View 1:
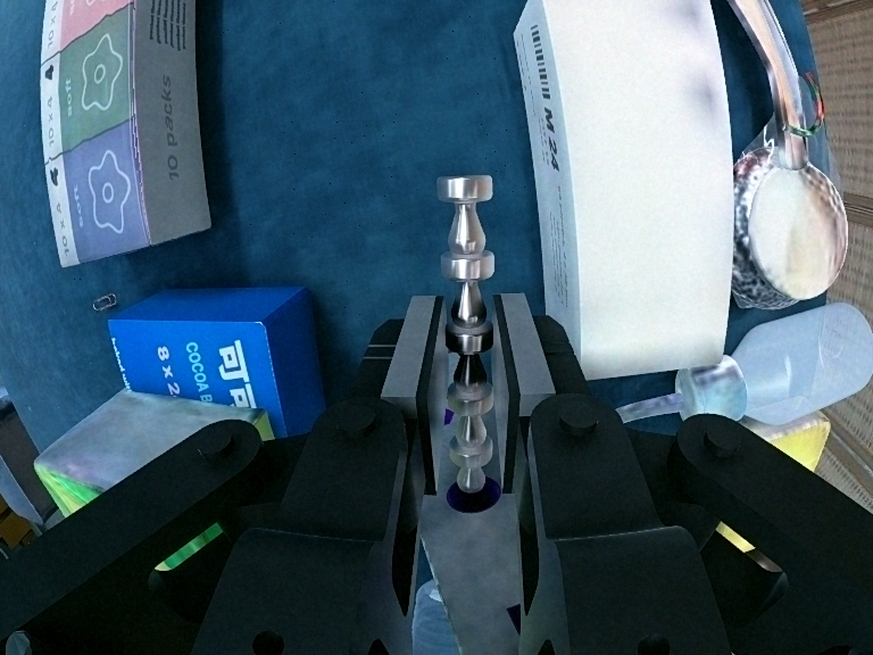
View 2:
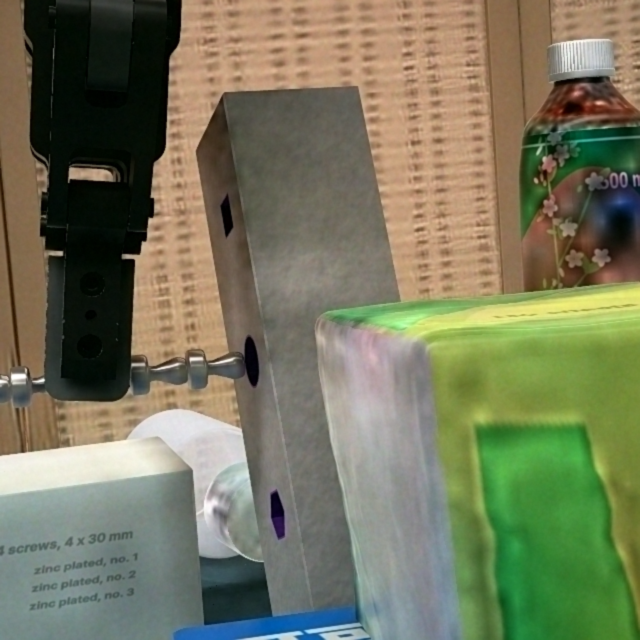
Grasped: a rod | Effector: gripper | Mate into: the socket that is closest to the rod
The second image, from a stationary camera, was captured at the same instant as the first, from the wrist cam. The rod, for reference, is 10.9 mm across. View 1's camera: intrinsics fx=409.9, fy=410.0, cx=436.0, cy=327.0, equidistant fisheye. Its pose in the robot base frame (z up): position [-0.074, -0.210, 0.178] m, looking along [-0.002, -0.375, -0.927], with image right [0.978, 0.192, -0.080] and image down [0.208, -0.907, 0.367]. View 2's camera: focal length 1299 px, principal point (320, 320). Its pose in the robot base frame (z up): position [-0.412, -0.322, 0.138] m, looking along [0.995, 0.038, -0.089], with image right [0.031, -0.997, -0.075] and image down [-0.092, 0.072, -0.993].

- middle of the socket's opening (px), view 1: (473, 493)
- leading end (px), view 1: (471, 486)
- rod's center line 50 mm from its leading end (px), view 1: (468, 312)
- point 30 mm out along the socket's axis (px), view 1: (459, 403)
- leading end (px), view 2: (243, 364)
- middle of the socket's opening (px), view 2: (251, 361)
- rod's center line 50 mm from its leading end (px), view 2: (60, 382)
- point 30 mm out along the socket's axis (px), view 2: (144, 373)
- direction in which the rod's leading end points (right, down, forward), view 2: [0.97, -0.09, 0.20]
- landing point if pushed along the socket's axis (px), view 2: (252, 363)
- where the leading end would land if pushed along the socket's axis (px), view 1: (472, 492)

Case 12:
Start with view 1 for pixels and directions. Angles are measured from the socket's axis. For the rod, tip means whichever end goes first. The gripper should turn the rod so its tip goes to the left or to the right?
So the tip goes to the right.

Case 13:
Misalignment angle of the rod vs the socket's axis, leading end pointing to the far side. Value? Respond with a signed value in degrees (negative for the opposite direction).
+1

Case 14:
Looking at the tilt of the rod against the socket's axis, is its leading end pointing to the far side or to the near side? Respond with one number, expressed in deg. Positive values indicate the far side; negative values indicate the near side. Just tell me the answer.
+1

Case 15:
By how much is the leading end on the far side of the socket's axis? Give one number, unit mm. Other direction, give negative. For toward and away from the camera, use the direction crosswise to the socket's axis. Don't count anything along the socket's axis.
+0.6
